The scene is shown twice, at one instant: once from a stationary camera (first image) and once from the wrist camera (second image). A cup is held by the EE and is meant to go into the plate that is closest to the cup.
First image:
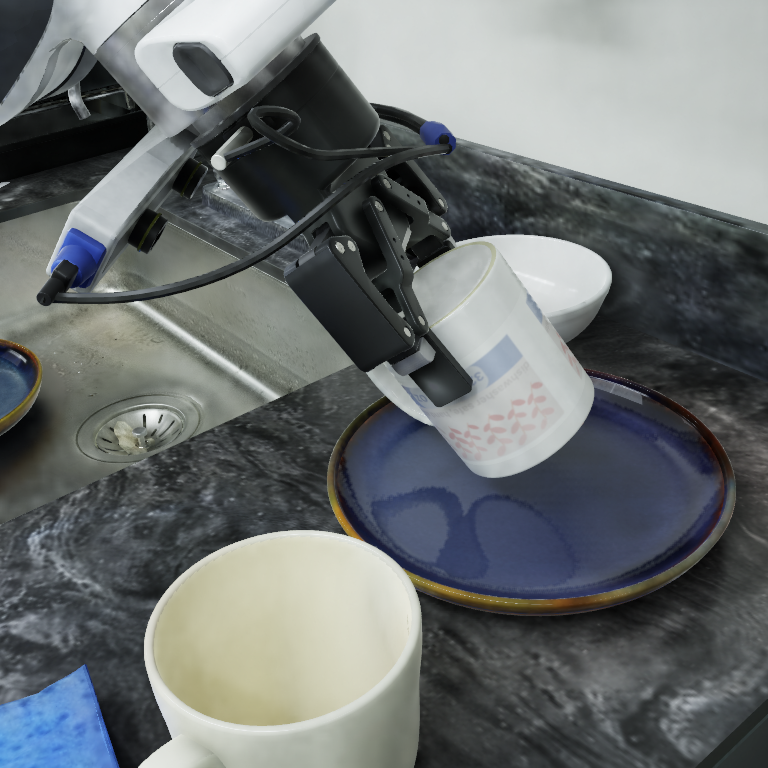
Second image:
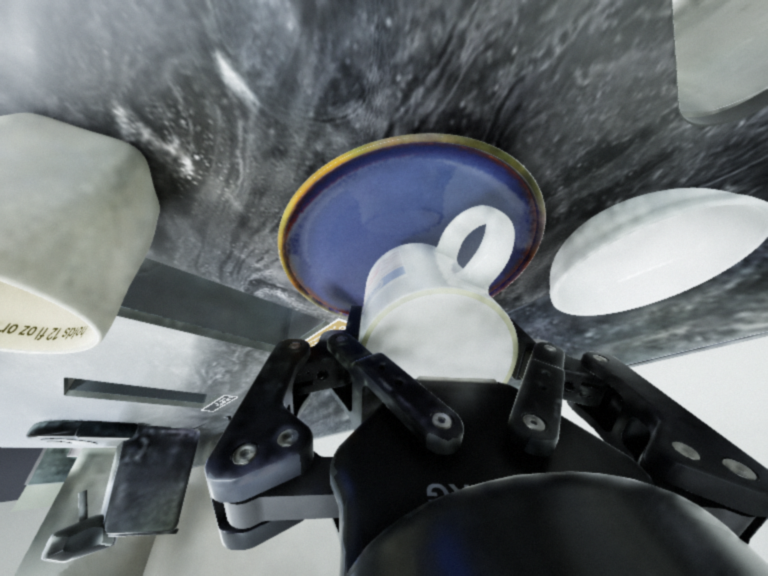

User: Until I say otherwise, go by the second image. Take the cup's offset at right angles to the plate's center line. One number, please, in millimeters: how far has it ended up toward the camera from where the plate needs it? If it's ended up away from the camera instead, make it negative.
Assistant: -2 mm

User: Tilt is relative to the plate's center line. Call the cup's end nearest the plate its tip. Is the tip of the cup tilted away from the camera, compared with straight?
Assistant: Yes

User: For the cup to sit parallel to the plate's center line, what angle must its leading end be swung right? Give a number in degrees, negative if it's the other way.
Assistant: 4

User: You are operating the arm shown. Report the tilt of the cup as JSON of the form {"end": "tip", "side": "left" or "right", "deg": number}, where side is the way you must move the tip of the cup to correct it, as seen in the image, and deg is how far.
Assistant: {"end": "tip", "side": "right", "deg": 4}
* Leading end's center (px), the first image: [528, 423]
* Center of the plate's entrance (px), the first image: [525, 461]
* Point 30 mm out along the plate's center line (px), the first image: [526, 416]
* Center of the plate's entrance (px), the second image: [409, 267]
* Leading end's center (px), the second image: [414, 290]
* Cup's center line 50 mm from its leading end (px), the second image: [423, 319]
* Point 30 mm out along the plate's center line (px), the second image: [413, 294]
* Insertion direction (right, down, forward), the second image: [-0.06, -0.81, 0.59]
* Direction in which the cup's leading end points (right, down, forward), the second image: [-0.02, -0.37, 0.93]
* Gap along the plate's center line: 25 mm
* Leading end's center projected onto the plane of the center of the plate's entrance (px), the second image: [410, 268]
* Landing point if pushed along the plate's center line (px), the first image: [528, 460]

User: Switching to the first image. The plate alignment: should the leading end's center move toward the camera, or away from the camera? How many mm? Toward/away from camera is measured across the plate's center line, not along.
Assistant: Toward, 1 mm

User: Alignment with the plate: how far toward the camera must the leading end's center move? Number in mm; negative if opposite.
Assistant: 1
